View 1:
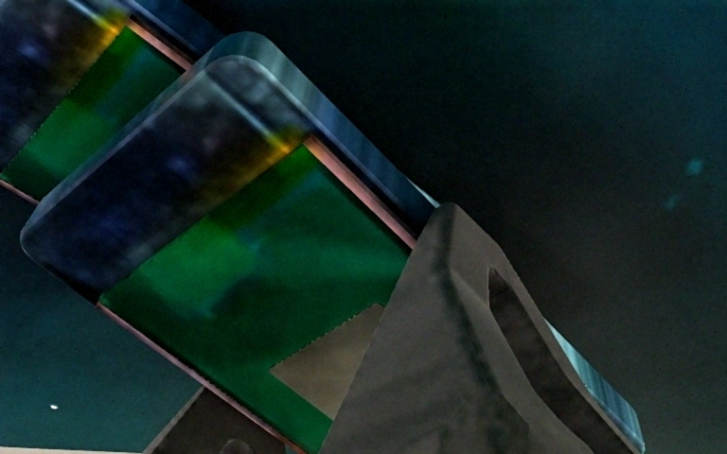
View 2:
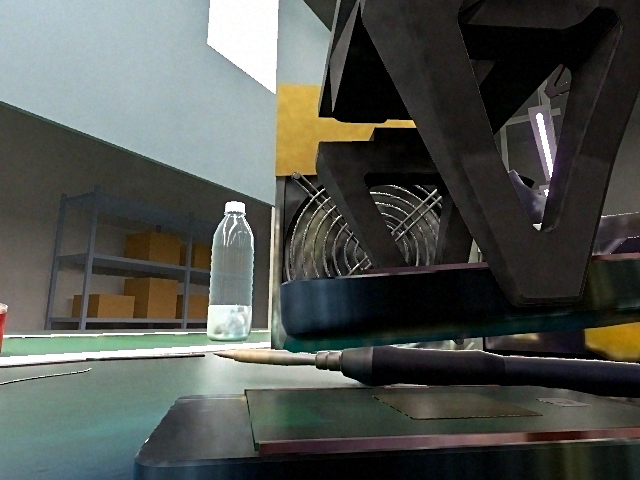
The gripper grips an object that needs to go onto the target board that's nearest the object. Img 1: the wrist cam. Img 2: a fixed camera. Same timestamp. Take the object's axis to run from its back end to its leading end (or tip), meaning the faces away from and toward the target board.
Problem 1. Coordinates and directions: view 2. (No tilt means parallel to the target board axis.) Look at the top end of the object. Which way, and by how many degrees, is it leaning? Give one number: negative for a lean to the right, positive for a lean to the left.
+7°

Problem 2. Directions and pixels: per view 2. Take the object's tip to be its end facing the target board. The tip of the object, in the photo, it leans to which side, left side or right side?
right

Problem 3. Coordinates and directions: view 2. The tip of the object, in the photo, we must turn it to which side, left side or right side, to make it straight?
left

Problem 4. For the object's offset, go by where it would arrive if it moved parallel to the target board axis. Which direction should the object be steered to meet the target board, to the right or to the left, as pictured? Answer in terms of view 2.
It should be steered to the left.

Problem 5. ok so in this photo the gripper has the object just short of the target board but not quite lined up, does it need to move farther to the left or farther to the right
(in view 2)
farther to the left

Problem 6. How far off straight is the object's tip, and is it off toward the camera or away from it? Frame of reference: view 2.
4°, toward the camera

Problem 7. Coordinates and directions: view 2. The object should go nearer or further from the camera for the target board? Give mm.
Nearer, 22.8 mm.

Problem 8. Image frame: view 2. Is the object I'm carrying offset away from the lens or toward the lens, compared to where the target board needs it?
It's offset away from the lens.
